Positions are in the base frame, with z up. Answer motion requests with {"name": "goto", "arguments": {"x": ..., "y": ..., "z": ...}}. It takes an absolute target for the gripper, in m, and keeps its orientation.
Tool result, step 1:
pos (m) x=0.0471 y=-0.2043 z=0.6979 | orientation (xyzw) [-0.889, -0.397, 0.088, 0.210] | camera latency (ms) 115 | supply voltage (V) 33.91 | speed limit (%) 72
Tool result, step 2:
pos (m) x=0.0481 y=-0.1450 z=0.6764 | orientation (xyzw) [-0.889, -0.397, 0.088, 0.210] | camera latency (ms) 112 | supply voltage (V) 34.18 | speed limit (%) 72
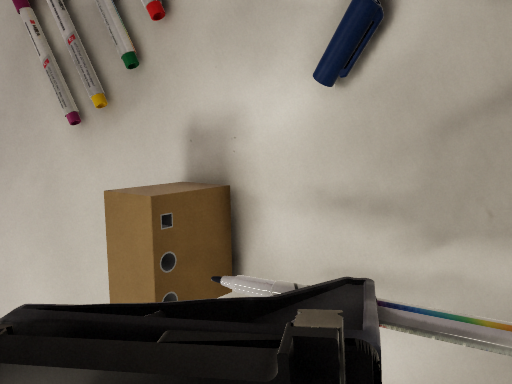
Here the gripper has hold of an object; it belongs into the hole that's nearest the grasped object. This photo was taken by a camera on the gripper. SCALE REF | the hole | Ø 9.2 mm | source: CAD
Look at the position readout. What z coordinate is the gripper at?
0.6764 m
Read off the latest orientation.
[-0.889, -0.397, 0.088, 0.210]
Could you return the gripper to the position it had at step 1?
{"name": "goto", "arguments": {"x": 0.0471, "y": -0.2043, "z": 0.6979}}
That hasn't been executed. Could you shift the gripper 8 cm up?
{"name": "goto", "arguments": {"x": 0.0481, "y": -0.1450, "z": 0.7564}}
